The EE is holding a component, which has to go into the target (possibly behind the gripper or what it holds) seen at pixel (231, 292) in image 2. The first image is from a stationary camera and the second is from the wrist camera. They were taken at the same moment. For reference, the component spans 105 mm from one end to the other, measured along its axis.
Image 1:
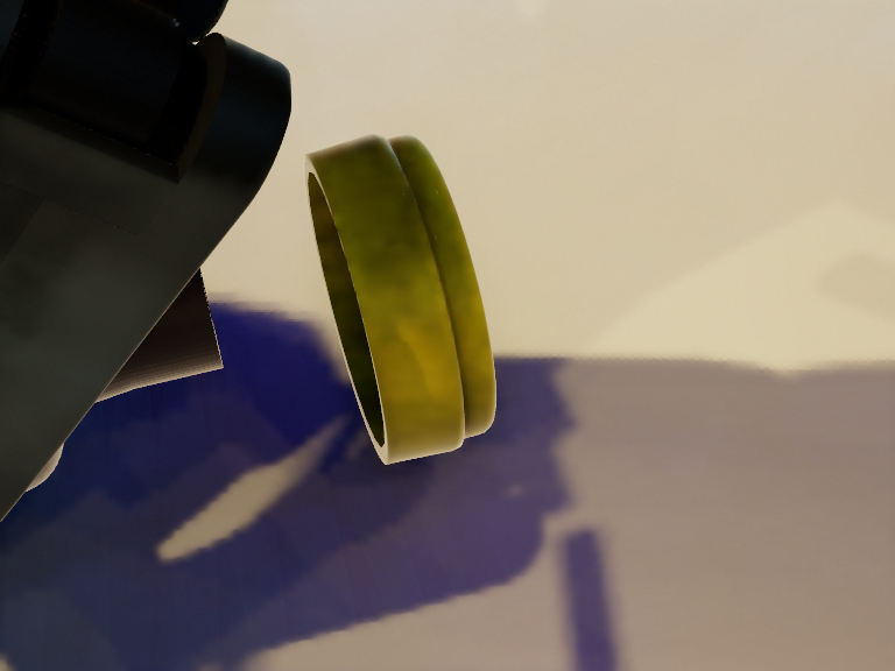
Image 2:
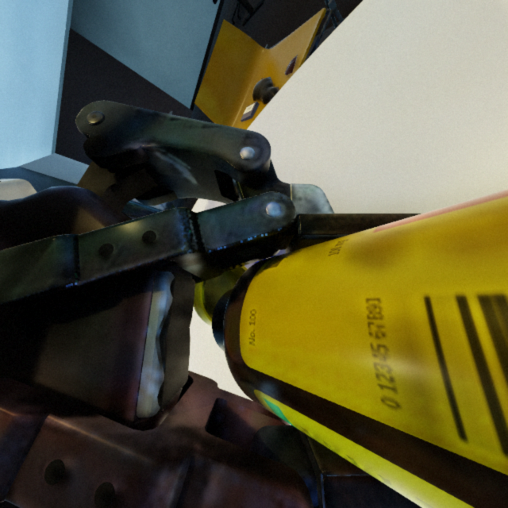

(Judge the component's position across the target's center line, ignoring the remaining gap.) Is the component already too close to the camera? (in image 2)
Yes

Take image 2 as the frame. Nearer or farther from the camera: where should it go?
farther

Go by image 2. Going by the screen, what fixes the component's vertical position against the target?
Bring it higher
